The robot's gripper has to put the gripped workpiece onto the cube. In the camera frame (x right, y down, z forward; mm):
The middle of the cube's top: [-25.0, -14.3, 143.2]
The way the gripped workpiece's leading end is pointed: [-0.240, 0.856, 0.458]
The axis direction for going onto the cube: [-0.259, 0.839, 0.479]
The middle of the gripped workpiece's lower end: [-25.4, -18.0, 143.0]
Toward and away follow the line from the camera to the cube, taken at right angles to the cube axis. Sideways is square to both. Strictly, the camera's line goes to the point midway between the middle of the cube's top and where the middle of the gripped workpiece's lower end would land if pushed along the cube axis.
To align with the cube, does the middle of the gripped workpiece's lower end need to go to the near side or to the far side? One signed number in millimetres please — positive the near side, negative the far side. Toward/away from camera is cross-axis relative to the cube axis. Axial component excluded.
+1.7

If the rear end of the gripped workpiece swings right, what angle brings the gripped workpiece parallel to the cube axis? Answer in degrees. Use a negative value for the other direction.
+1

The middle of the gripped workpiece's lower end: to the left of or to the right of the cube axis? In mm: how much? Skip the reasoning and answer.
1.0 mm left

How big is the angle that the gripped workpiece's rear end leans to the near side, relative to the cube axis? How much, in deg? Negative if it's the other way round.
-2
